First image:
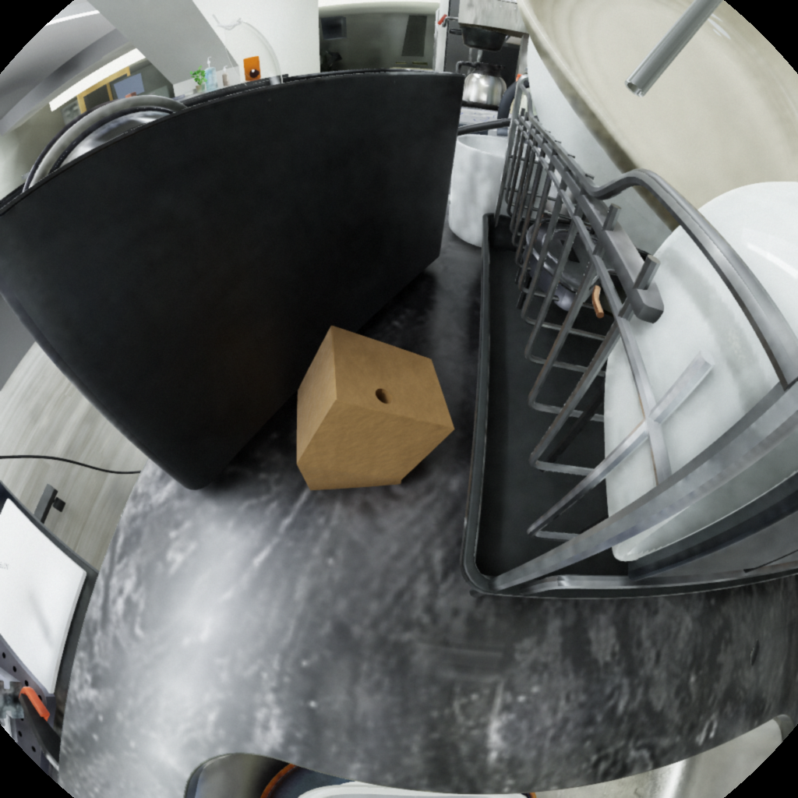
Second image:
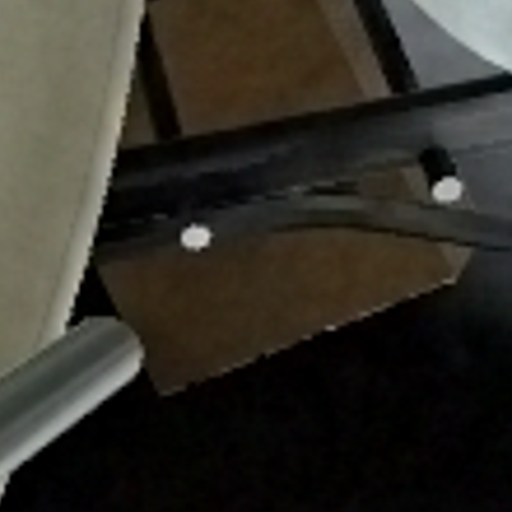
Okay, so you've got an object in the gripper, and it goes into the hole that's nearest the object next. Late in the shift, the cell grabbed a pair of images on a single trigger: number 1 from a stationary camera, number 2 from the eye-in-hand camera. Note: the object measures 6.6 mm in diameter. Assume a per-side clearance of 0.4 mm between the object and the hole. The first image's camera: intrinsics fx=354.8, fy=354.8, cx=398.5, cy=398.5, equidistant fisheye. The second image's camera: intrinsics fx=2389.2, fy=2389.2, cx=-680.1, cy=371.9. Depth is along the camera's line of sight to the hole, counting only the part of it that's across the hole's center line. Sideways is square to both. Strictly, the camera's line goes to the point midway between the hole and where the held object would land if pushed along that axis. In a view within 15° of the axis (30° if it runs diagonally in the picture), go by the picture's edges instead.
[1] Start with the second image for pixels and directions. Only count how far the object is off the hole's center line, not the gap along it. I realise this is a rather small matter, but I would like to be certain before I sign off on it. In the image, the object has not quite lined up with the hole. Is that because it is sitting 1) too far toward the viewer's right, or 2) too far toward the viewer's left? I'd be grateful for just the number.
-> 2

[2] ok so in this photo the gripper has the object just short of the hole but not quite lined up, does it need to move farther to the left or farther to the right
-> farther to the right

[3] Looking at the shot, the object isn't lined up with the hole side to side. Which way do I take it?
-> Right

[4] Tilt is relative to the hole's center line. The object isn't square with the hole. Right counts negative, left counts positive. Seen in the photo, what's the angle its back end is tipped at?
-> 2°

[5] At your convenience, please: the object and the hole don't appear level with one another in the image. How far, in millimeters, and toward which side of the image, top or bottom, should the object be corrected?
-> Toward the bottom, 2 mm

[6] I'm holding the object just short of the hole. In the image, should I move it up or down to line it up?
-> down

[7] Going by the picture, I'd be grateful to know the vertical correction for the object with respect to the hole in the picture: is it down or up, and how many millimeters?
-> Down, 2 mm
